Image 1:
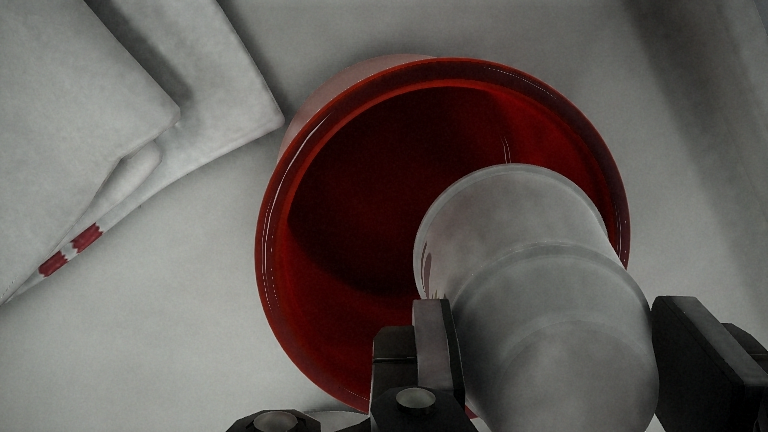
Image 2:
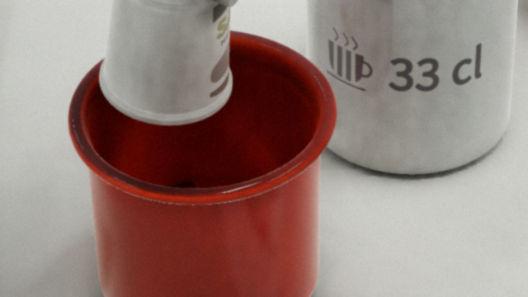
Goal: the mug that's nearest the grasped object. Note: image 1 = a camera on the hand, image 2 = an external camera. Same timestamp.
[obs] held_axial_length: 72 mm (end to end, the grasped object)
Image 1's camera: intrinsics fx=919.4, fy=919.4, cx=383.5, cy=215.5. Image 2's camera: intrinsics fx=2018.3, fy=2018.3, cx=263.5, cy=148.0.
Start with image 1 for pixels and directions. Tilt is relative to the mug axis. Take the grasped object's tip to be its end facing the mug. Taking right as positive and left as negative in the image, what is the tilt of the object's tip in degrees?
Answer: 7°
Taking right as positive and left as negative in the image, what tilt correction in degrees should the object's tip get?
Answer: -7°
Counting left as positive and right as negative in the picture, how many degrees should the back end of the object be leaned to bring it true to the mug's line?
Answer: -7°
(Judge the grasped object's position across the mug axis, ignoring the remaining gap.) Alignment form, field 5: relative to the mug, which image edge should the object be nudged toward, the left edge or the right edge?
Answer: Left edge
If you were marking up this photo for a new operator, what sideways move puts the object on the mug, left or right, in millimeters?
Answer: Left, 13.9 mm
